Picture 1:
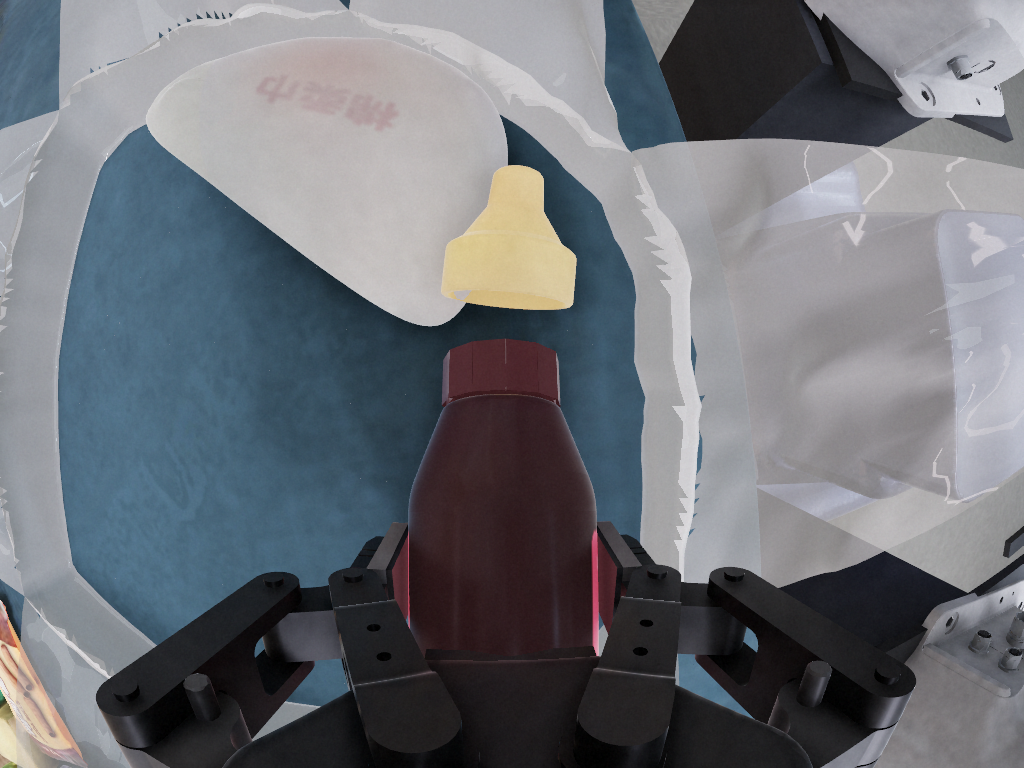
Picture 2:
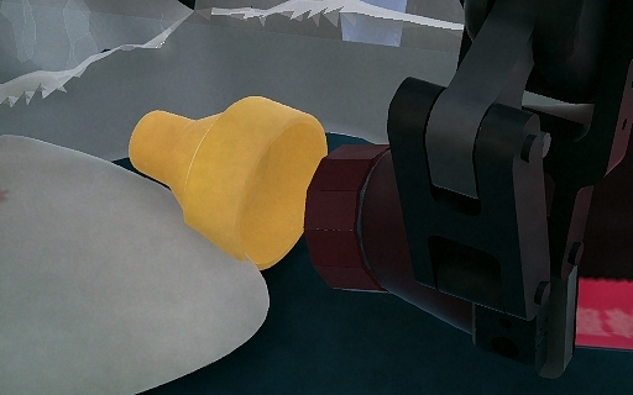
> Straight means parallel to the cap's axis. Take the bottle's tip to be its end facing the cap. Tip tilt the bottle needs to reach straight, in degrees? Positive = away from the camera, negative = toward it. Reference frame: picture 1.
-20°

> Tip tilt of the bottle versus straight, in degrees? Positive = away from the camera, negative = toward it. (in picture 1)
+20°

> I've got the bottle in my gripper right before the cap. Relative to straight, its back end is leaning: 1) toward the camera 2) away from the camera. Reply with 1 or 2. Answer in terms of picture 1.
1

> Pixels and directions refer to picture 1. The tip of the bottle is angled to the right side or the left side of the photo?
It is angled to the left side.
